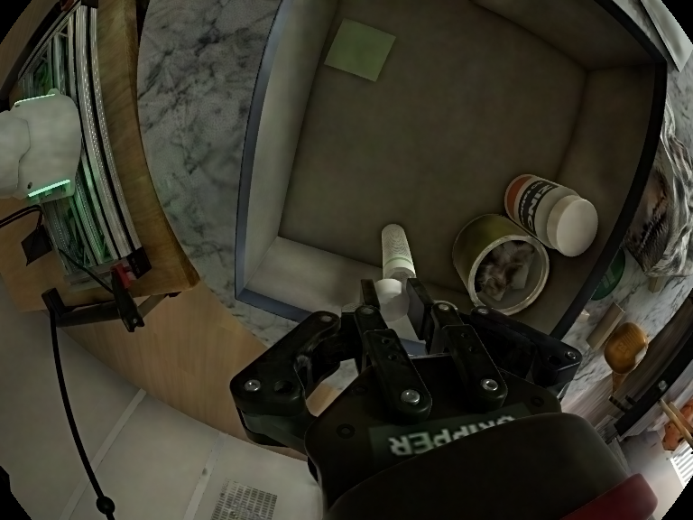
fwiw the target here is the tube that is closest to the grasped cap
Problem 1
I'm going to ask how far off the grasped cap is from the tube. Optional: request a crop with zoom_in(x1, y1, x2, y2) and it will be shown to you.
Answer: zoom_in(340, 230, 440, 330)
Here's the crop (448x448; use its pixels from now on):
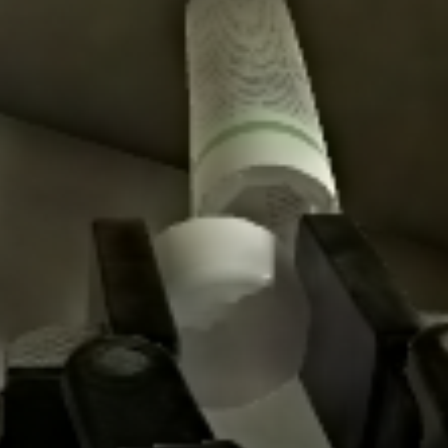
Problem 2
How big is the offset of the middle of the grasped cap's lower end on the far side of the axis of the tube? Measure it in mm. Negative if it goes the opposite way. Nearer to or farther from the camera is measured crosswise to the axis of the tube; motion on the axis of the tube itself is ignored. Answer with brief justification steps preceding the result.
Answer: Leading end at (211, 288), tube at (267, 229)
Gap along the axis ≈ 21.7 mm
Pushed straight on, it lands at (206, 214)
Its miss has a component of 21.6 px towards the camera
Scale that way ≈ 5.58 px/mm
Offset = 21.6 / 5.58 = 3.9 mm
=> -3.9
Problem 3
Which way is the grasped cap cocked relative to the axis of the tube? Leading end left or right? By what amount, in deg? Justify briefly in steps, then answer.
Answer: Leading end at (211, 288)
10 mm back along its center line: (221, 328)
If it were straight, that would be at (213, 328)
The difference has a component of 8.1 px right
At about 7.46 px/mm, that's 8.1 / 7.46 = 1.1 mm
Its rear end leans asin(1.1 / 10) = 6° that way, so its leading end points left
=> 6° left
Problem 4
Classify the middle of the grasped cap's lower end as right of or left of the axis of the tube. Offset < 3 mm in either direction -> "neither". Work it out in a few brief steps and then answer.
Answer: Leading end at (211, 288), tube at (267, 229)
Gap along the axis ≈ 21.7 mm
Pushed straight on, it lands at (206, 214)
Its miss has a component of 59.2 px left
Scale that way ≈ 6.39 px/mm
Offset = 59.2 / 6.39 = 9.3 mm
=> Left
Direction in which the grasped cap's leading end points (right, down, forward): [-0.02, -0.43, 0.90]
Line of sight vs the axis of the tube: 30°
